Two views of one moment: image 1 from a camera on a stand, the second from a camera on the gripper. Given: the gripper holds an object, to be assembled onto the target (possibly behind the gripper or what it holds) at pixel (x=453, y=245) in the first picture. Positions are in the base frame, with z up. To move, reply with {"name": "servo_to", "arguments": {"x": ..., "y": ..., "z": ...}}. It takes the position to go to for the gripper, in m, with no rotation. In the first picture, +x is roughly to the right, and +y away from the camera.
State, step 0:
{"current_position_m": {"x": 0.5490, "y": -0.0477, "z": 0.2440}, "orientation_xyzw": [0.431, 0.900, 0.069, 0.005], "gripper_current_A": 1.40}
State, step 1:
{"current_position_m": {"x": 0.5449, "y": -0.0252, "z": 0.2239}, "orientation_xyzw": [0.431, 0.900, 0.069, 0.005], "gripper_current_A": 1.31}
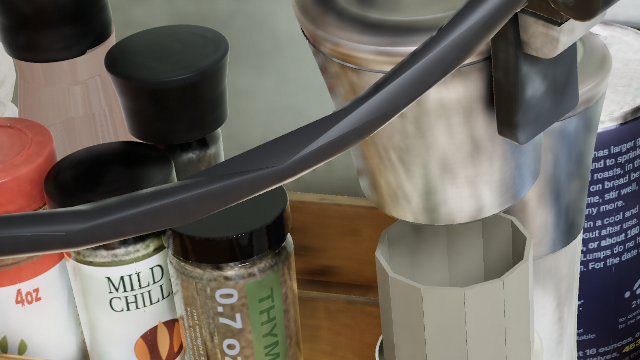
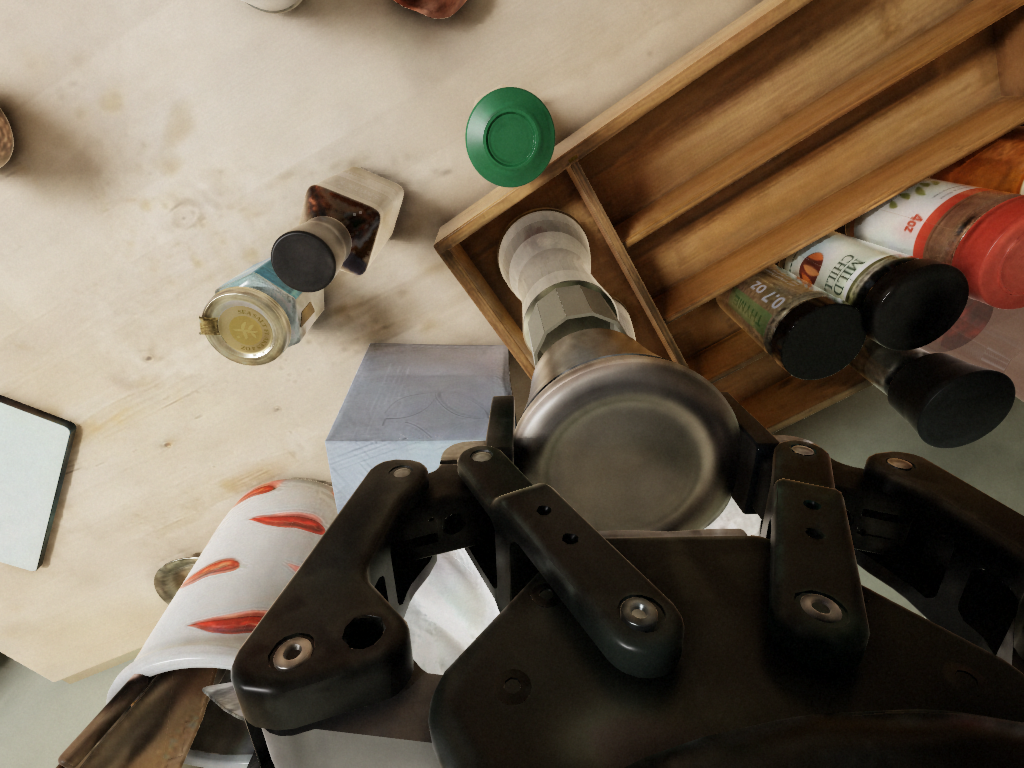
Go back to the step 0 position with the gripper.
{"name": "servo_to", "arguments": {"x": 0.5490, "y": -0.0477, "z": 0.2440}}
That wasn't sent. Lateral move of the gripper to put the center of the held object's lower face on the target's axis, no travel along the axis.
{"name": "servo_to", "arguments": {"x": 0.5447, "y": -0.0248, "z": 0.2239}}
